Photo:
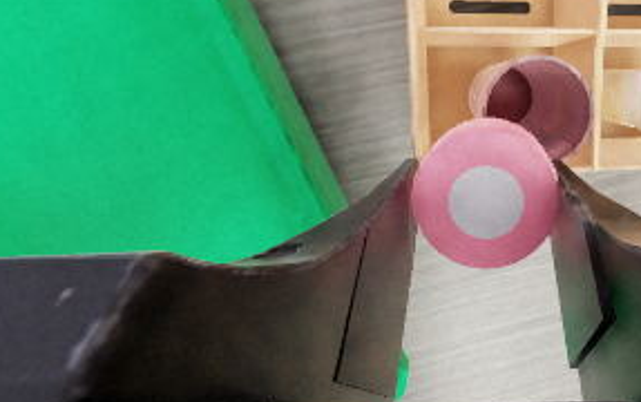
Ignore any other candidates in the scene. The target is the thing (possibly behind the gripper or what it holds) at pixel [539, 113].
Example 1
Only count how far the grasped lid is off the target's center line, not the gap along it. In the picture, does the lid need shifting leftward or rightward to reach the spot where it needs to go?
It needs shifting rightward.
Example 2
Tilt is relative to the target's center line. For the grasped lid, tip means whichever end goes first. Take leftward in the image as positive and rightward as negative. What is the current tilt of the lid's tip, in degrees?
-6.3°
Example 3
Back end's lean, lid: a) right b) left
b
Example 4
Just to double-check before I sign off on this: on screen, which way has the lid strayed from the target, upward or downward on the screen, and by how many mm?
Downward, 22.9 mm
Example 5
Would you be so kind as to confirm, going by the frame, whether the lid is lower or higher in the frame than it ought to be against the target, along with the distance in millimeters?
Lower, 22.9 mm
